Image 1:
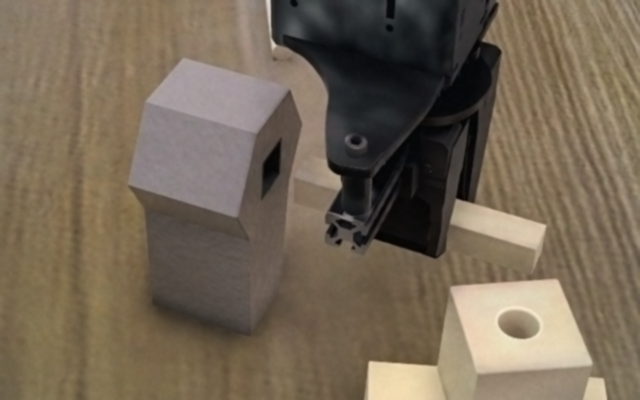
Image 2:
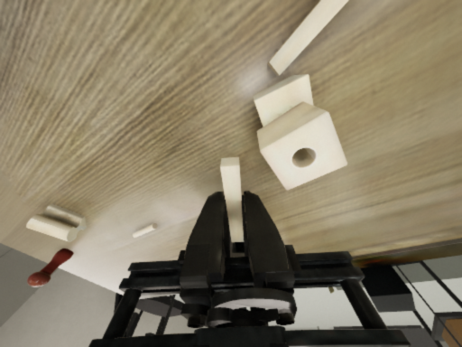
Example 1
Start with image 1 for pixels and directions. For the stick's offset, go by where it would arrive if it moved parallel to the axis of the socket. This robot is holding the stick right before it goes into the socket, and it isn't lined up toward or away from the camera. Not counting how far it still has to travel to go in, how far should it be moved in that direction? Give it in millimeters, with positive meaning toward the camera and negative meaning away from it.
+3 mm
